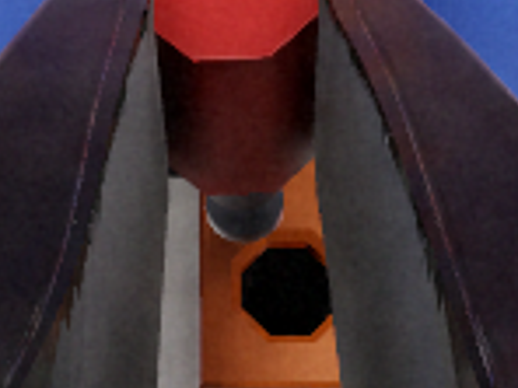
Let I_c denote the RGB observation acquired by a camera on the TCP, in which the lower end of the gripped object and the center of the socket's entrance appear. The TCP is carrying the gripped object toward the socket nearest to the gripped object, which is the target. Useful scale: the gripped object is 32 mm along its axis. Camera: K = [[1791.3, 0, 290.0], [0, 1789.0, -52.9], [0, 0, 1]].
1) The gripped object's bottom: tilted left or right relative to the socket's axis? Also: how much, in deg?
8° right
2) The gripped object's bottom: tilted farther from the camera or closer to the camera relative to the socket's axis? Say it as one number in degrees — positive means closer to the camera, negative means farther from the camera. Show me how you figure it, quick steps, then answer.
Bottom at [246, 231]
20 mm back along its center line: [236, 85]
If it were straight, that would be at [267, 128]
The difference has a component of 37.0 px farther from the camera
At about 13.16 px/mm, that's 37.0 / 13.16 = 2.8 mm
Its rear end leans asin(2.8 / 20) = 8° that way, so its bottom points closer to the camera
=> +8
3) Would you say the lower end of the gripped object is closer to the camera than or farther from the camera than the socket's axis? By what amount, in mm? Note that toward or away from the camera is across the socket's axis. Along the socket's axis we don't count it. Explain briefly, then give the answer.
Bottom at [246, 231], socket at [288, 285]
Gap along the axis ≈ 1.2 mm
Pushed straight in, it lands at [245, 236]
Its miss has a component of 36.9 px farther from the camera
Scale that way ≈ 12.12 px/mm
Offset = 36.9 / 12.12 = 3.0 mm
=> 3.0 mm farther
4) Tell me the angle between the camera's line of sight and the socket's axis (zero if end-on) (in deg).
20
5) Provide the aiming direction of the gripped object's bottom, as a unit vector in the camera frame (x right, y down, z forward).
[0.02, 0.63, 0.77]
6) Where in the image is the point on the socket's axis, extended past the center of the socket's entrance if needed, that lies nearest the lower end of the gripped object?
[290, 280]
